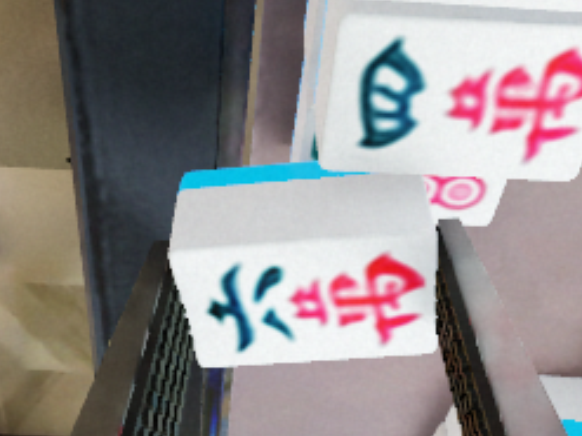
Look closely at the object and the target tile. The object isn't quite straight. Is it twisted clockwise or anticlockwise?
anticlockwise
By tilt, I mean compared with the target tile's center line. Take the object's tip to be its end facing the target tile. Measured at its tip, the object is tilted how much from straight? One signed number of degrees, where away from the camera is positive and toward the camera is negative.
+3.7°
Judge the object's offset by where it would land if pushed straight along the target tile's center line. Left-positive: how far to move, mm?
-24 mm
